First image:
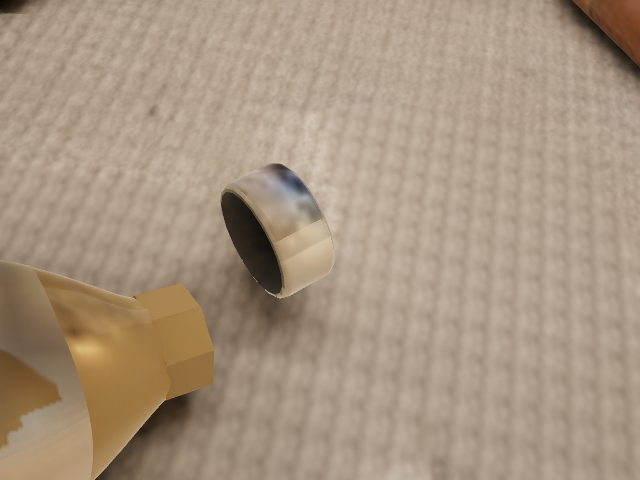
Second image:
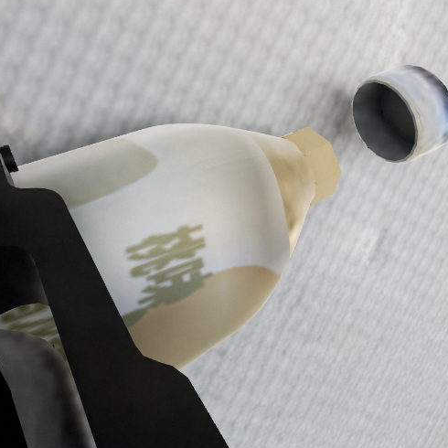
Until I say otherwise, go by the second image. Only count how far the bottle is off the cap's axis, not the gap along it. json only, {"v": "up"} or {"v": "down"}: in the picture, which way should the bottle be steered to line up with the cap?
{"v": "up"}
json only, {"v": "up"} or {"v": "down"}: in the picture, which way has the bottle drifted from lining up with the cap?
{"v": "down"}
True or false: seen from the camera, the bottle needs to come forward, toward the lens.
True
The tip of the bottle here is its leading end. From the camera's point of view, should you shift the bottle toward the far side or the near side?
The near side
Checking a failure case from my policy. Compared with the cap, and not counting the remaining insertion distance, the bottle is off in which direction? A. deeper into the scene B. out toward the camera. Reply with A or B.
A
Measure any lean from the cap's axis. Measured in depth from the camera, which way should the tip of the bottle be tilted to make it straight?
Toward the camera
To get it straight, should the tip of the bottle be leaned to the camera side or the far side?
Lean it 15° to the camera side.
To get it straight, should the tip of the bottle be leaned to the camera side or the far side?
Lean it 15° to the camera side.
